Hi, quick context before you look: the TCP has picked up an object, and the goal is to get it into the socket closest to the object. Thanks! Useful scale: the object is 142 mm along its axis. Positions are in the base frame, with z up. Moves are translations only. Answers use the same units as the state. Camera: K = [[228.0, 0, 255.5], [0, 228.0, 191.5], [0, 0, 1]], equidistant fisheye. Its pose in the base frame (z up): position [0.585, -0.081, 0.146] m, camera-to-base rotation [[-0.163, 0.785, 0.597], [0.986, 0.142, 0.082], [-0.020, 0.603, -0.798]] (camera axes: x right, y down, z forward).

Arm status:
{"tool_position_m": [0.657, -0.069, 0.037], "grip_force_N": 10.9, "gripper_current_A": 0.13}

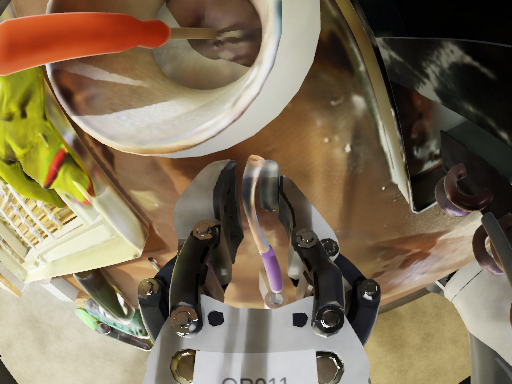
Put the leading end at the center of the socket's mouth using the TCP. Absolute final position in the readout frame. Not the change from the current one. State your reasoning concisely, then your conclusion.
Now at [0.657, -0.069, 0.037]
Move by [0.021, 0.004, 0.003]
x: 0.657 + 0.021 = 0.678
y: -0.069 + 0.004 = -0.065
z: 0.037 + 0.003 = 0.040
Answer: [0.678, -0.065, 0.040]
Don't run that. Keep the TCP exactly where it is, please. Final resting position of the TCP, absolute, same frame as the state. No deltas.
[0.657, -0.069, 0.037]
